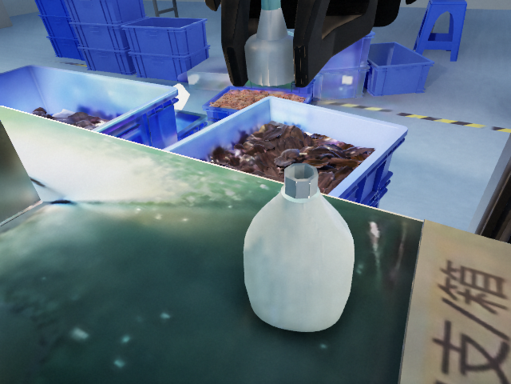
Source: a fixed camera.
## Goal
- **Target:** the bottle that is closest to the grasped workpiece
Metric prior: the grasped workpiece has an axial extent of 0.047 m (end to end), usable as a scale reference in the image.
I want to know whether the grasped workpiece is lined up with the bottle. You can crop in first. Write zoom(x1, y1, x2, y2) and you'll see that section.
zoom(120, 0, 410, 290)
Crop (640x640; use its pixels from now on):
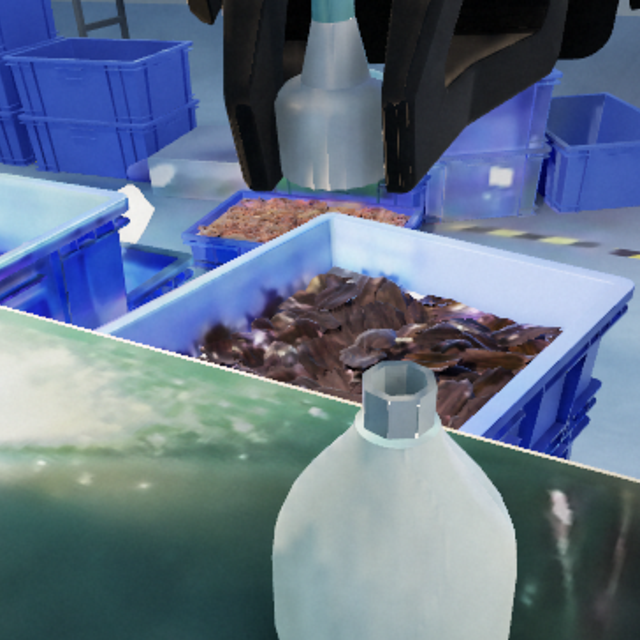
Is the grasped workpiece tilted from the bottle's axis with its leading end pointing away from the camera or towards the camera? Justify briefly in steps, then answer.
If it were straight, the grasped workpiece would be seen about 72° from end-on
It's seen about 67° from end-on
Its upper end leans 72 - 67 = 5° towards the camera, so its leading end points away from the camera
Final answer: Away
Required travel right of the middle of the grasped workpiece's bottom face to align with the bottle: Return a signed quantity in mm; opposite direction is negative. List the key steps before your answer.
Leading end at (339, 166), bottle at (399, 379)
Gap along the axis ≈ 33.6 mm
Pushed straight on, it lands at (342, 373)
Its miss has a component of 56.9 px left
Scale that way ≈ 6.15 px/mm
Offset = 56.9 / 6.15 = 9.3 mm
Final answer: 9.3
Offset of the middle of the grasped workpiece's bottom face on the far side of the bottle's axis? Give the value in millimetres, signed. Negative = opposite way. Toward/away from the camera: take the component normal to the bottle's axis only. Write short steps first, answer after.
Leading end at (339, 166), bottle at (399, 379)
Gap along the axis ≈ 33.6 mm
Pushed straight on, it lands at (342, 373)
Its miss has a component of 6.5 px away from the camera
Scale that way ≈ 3.37 px/mm
Offset = 6.5 / 3.37 = 1.9 mm
Final answer: 1.9
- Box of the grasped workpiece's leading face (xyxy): [280, 143, 398, 193]
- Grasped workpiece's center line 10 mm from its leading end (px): (336, 90)
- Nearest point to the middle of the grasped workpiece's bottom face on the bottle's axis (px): (407, 169)
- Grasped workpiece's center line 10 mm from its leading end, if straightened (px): (338, 88)
